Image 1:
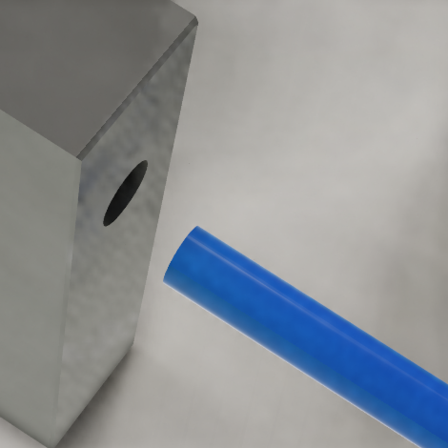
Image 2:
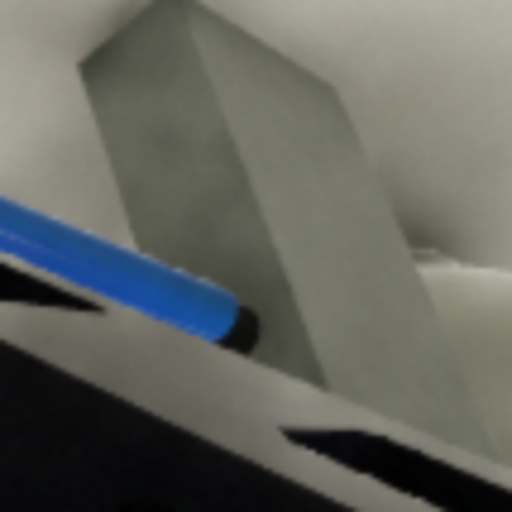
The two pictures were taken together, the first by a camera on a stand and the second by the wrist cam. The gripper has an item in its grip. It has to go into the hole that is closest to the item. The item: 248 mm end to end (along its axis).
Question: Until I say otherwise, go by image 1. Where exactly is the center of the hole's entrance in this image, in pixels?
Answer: (125, 193)
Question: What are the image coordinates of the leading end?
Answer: (180, 253)
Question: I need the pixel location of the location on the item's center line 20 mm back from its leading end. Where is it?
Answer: (319, 344)
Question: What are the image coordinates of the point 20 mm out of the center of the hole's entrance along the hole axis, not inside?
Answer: (262, 280)
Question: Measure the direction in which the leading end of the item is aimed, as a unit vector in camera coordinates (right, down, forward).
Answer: [-0.83, -0.55, 0.10]
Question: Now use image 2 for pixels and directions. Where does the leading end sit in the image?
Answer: (215, 315)
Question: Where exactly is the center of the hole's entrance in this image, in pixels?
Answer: (233, 336)
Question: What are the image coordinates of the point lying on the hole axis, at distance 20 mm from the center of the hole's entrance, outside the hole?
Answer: (150, 304)
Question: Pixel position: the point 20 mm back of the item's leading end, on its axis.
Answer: (128, 280)
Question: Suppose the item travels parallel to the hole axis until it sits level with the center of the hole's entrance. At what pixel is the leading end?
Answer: (256, 331)
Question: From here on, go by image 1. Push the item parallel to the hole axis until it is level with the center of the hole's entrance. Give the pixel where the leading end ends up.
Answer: (109, 208)
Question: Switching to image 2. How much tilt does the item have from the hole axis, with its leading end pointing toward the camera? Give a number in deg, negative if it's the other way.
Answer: -1.0
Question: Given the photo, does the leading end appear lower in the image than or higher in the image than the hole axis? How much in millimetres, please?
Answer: 1.8 mm higher
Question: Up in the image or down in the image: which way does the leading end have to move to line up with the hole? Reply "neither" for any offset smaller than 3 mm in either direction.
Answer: neither
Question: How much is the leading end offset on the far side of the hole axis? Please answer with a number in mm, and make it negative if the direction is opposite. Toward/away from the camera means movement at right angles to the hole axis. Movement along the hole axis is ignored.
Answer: -3.6
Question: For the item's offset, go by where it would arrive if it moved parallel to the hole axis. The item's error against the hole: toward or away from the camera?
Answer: Toward
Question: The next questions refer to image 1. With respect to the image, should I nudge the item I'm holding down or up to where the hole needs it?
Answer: up
